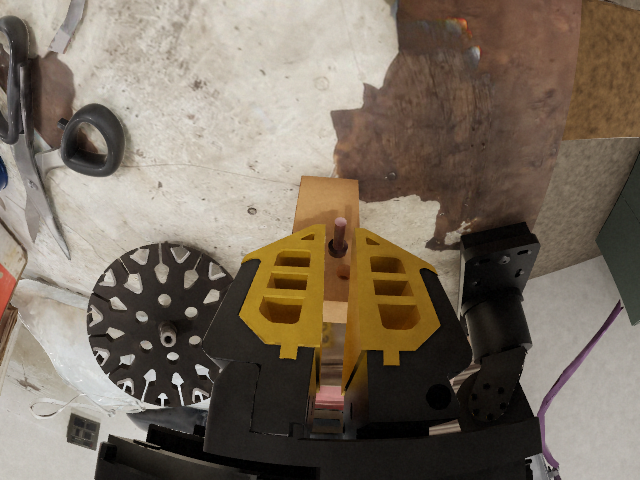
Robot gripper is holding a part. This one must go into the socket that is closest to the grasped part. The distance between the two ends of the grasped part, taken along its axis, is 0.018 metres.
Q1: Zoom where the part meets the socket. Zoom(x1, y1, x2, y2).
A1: zoom(270, 200, 390, 320)
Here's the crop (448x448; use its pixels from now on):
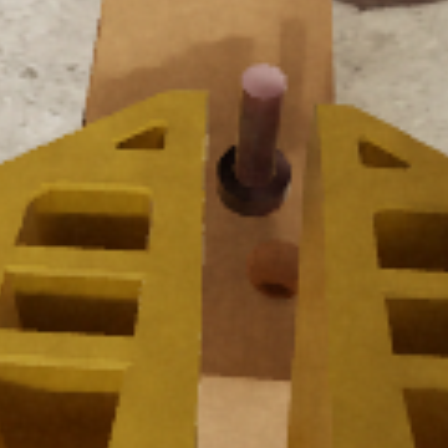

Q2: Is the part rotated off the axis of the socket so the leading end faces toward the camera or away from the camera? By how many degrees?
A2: 2° away

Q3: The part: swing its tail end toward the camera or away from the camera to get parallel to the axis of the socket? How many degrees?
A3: 2° away

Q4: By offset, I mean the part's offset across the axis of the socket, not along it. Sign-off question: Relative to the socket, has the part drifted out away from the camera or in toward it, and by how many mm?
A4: In toward the camera, 7.2 mm

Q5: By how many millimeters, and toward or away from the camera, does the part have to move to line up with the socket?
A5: 7.2 mm away from the camera.

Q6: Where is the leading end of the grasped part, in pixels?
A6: [252, 186]

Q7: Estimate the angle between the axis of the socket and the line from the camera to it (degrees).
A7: 33

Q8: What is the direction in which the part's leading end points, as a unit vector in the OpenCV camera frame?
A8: [0.00, 0.60, 0.80]

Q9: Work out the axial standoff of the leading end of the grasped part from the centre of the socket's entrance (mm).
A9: 26.7

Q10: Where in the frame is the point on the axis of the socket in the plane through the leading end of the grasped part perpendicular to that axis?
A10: [305, 145]
